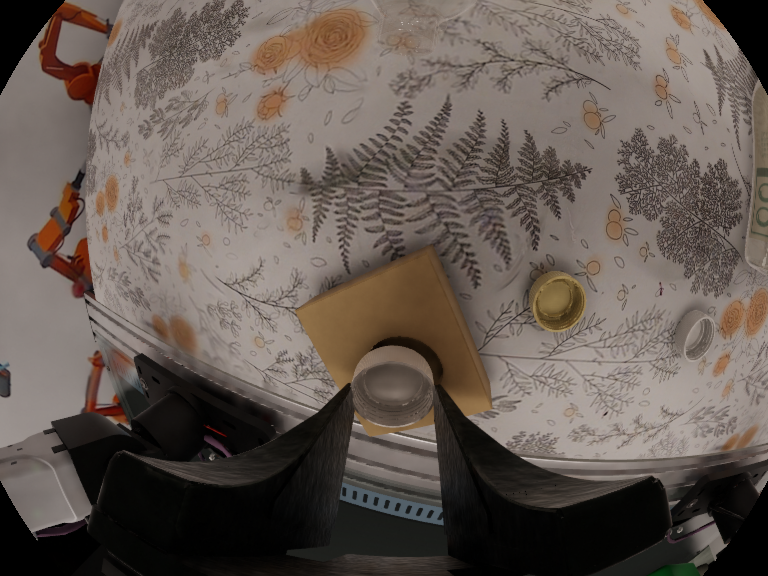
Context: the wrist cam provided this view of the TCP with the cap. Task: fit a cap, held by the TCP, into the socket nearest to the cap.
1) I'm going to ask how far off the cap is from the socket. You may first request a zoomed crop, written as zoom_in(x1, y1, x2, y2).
zoom_in(360, 270, 520, 430)
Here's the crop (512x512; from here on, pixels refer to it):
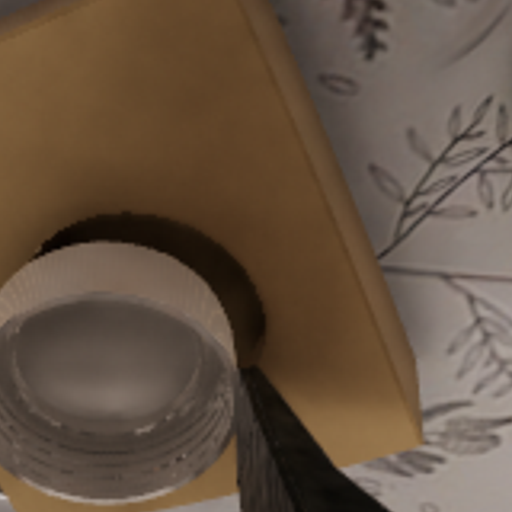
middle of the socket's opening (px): [138, 325]
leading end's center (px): [106, 344]
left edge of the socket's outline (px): [21, 280]
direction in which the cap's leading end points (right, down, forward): [0.06, -0.30, 0.95]
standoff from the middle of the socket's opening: 4 mm
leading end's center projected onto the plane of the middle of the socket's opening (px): [112, 330]

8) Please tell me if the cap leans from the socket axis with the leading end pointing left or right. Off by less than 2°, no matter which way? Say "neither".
left

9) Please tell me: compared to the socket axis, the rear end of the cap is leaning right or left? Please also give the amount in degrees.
right, 10.7°

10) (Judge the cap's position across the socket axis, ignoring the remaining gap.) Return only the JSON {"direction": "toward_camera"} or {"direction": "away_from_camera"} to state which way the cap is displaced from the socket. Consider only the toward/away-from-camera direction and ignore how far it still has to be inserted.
{"direction": "away_from_camera"}

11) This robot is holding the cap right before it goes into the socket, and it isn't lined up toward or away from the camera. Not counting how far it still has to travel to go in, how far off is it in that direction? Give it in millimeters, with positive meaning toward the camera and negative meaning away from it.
-3 mm

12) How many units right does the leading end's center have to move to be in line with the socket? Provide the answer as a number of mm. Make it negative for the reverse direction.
4

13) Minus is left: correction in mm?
4 mm
